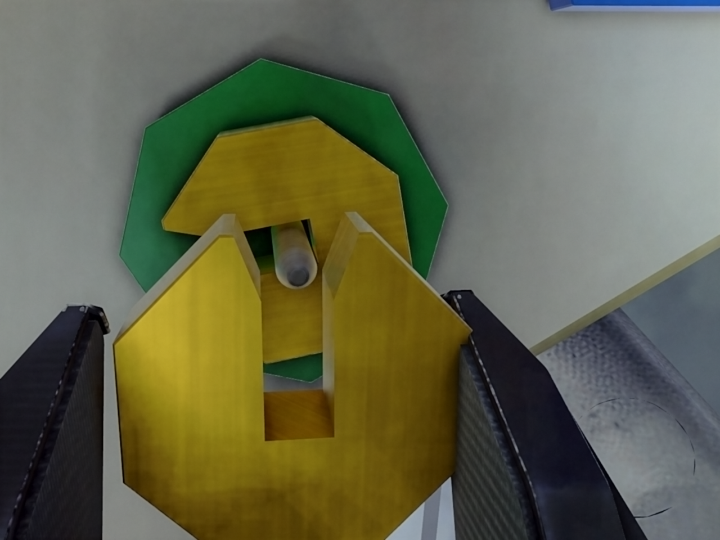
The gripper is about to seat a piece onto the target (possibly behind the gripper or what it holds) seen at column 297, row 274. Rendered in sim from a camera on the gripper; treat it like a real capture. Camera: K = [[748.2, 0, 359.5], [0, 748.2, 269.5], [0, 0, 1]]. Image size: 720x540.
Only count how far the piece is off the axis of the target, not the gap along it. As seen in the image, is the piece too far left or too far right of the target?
Too far left
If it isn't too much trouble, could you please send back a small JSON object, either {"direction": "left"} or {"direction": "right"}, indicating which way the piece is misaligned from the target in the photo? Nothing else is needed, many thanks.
{"direction": "left"}
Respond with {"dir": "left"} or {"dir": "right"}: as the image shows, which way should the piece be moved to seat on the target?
{"dir": "right"}
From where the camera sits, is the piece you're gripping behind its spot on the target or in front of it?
Behind
